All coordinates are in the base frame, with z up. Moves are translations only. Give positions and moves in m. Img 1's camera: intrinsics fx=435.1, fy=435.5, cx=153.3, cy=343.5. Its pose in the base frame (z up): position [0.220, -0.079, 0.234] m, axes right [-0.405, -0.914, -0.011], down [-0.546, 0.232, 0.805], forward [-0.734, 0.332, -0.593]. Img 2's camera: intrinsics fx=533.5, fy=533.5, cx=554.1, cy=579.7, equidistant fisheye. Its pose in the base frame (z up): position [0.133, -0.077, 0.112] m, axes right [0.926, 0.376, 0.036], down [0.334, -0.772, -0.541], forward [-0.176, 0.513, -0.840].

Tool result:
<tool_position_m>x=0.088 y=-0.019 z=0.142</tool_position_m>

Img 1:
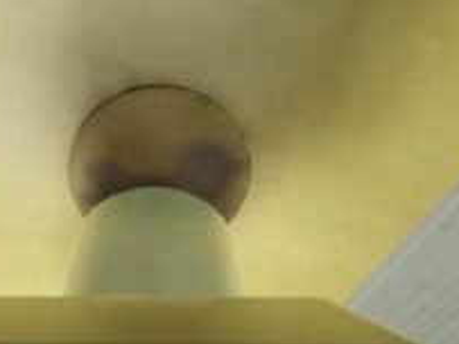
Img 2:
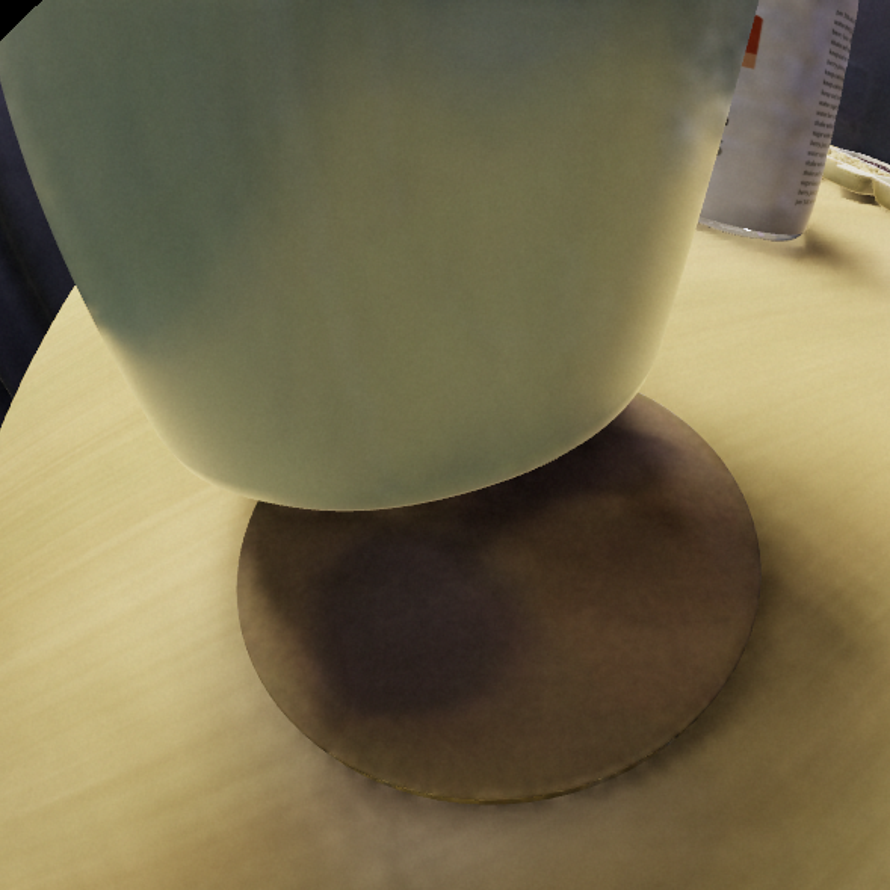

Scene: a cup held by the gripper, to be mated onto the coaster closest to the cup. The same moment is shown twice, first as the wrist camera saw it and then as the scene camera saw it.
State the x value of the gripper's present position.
0.088 m
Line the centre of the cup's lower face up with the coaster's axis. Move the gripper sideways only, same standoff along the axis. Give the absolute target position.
x=0.109 y=-0.031 z=0.142
